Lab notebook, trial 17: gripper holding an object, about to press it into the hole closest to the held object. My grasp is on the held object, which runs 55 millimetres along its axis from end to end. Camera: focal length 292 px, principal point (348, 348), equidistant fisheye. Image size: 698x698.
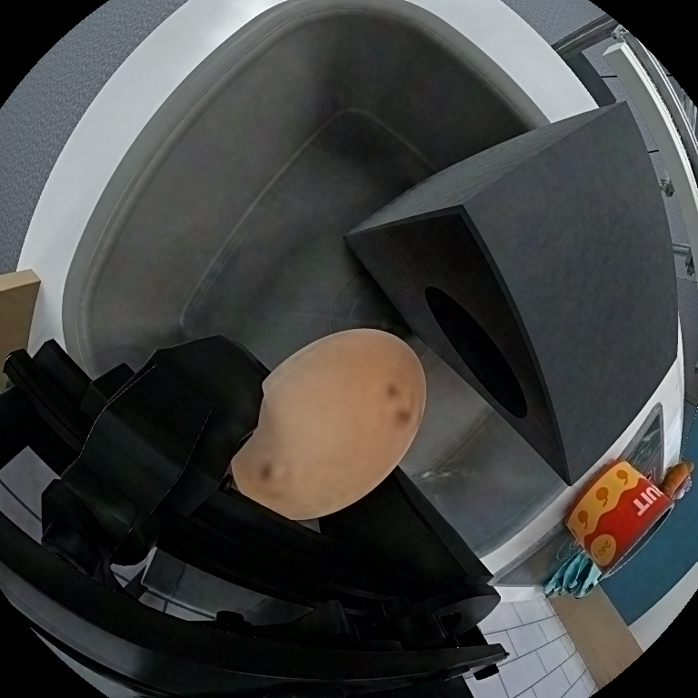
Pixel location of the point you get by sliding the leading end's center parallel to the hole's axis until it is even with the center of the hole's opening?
(443, 317)
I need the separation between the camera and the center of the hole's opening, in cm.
6.8 cm
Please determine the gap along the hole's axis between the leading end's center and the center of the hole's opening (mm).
11 mm
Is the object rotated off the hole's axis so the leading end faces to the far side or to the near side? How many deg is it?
far side, 5°
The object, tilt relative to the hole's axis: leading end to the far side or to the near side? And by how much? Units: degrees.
far side, 5°
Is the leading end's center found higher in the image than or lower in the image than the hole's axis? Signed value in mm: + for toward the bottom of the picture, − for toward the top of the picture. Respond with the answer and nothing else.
-11
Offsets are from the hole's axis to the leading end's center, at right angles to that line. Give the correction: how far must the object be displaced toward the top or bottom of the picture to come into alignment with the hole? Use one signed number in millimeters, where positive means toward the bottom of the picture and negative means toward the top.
+11 mm
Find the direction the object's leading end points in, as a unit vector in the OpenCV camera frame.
[0.70, -0.72, 0.00]
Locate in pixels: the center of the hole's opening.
(475, 354)
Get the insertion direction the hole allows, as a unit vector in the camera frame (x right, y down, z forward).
[0.78, -0.61, -0.12]
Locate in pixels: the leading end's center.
(408, 345)
